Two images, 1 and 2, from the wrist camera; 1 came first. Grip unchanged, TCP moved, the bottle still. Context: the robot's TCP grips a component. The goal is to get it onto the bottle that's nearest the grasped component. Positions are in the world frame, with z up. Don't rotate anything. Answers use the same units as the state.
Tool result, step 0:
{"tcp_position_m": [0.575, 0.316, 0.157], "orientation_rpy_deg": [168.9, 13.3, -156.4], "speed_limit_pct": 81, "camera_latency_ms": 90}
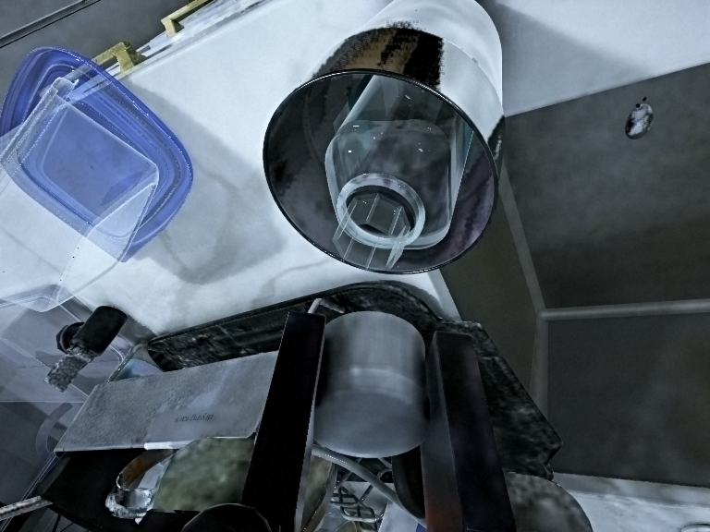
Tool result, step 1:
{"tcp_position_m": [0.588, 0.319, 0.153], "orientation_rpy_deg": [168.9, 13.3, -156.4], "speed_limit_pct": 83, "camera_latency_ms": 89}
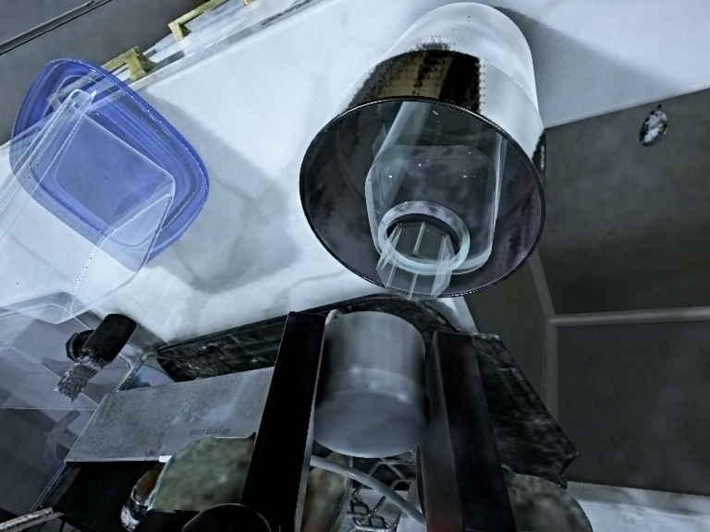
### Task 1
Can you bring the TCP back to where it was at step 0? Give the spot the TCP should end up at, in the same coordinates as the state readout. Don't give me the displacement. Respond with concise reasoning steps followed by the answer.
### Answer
Now at [0.588, 0.319, 0.153]
Move by [-0.013, -0.003, 0.004]
x: 0.588 - 0.013 = 0.575
y: 0.319 - 0.003 = 0.316
z: 0.153 + 0.004 = 0.157
Answer: [0.575, 0.316, 0.157]
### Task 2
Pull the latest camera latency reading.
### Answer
89 ms
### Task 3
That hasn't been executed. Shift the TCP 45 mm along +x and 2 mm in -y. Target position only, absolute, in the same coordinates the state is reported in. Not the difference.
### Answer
[0.633, 0.317, 0.153]
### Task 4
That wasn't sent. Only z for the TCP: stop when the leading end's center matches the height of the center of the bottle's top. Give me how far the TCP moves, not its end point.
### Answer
[0.000, 0.000, -0.023]
